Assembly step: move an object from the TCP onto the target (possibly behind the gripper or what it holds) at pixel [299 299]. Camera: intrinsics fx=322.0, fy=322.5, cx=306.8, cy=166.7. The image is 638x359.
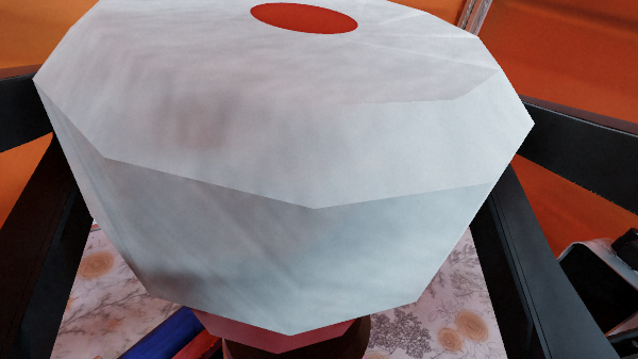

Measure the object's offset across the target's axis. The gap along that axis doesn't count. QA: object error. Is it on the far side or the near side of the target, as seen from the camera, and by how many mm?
Far side, 5 mm
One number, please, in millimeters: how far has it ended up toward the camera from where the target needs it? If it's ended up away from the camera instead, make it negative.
-5 mm
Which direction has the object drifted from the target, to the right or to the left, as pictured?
It has drifted to the left.
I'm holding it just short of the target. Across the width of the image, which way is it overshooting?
To the left.
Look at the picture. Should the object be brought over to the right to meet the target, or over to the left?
right
